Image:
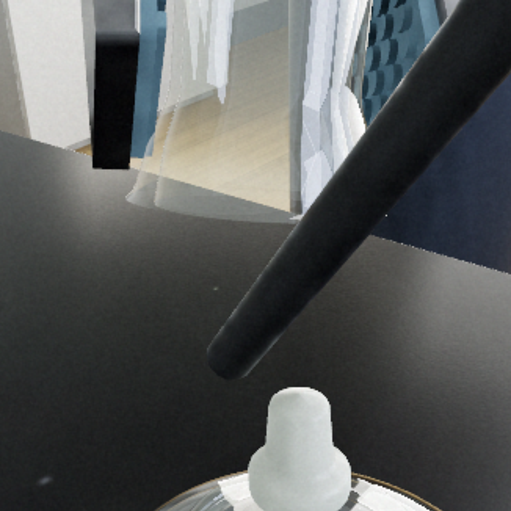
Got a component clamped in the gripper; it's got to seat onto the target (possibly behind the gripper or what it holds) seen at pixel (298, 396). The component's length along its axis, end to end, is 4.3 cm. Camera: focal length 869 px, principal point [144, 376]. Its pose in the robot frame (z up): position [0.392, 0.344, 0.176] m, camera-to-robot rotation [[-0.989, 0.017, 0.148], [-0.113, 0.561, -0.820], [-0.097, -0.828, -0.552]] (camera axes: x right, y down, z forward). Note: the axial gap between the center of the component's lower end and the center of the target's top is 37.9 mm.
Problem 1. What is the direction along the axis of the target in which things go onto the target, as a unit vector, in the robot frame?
[0.00, 0.00, -1.00]

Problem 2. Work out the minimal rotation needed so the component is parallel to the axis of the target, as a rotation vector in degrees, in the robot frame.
[-16, 6, 0]

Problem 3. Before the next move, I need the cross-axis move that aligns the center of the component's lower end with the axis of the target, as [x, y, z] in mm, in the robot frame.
[-6.2, -9.6, 0.0]

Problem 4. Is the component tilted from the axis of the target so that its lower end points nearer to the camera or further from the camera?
nearer

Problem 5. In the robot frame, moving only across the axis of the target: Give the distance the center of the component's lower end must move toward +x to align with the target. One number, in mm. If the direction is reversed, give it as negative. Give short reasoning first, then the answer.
Move to the right ≈ 6.2 mm, along [-1.00, 0.01, 0.00]
Move further from the camera ≈ 9.7 mm, along [-0.01, -1.00, 0.00]
x: 6.2 × -1.0 + 9.7 × -0.01 = -6.3 mm
Answer: -6.3

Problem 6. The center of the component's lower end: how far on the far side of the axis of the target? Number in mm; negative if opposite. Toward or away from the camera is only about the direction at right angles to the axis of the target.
-9.7

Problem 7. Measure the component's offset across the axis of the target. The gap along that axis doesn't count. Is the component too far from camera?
No

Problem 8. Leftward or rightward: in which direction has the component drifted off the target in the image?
Leftward

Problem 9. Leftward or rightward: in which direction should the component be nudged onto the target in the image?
Rightward

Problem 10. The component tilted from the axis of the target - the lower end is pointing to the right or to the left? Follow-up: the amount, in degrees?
left, 6°

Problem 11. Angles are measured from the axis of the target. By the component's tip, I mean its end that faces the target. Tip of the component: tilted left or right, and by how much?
Left by 6°
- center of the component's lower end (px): [254, 208]
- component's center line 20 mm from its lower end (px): [267, 49]
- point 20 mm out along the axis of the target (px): [298, 290]
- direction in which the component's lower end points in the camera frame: [-0.05, 0.95, 0.31]
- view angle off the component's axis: 83°
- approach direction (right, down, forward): [0.10, 0.83, 0.55]
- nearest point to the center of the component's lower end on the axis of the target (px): [299, 178]
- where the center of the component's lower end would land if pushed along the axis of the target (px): [260, 431]
